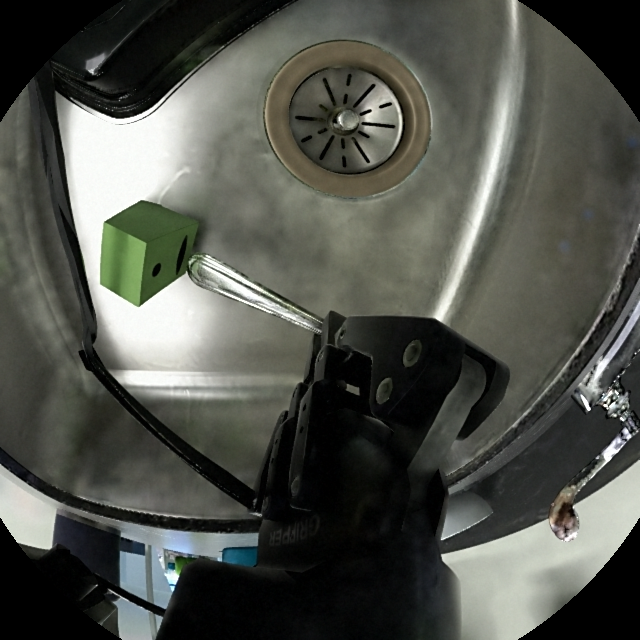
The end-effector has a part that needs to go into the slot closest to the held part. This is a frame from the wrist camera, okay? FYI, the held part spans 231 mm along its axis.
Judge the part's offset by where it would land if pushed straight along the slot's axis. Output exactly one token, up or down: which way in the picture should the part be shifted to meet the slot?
up
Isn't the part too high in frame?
No
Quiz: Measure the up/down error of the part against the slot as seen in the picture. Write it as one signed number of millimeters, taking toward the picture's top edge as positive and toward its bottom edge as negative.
-2 mm
